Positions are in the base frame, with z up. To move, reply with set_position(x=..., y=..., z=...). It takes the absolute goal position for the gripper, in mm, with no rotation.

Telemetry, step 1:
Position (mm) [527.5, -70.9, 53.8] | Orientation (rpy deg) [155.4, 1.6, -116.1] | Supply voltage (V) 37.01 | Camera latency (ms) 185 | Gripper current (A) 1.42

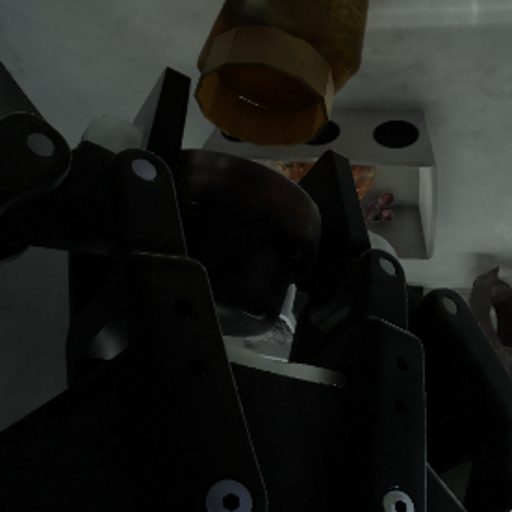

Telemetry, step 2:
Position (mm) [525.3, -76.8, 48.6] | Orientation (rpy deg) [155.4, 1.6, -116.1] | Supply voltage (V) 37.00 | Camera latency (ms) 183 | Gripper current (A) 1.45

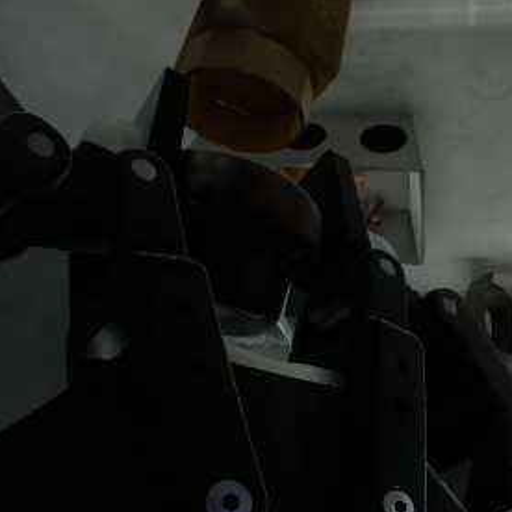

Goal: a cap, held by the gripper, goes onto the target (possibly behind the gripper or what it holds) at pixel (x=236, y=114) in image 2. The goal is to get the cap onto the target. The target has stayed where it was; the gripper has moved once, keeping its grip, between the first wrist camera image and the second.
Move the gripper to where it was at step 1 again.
set_position(x=527.5, y=-70.9, z=53.8)

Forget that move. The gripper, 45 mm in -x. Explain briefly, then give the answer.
Now at [525.3, -76.8, 48.6]
Move by [-45.0, 0.0, 0.0]
x: 525.3 - 45.0 = 480.3
y: -76.8 + 0.0 = -76.8
z: 48.6 + 0.0 = 48.6
So: set_position(x=480.3, y=-76.8, z=48.6)

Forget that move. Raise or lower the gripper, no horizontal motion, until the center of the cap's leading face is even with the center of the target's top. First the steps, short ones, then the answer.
Now at [525.3, -76.8, 48.6]
Move by [0.0, 0.0, -24.4]
x: 525.3 + 0.0 = 525.3
y: -76.8 + 0.0 = -76.8
z: 48.6 - 24.4 = 24.2
So: set_position(x=525.3, y=-76.8, z=24.2)
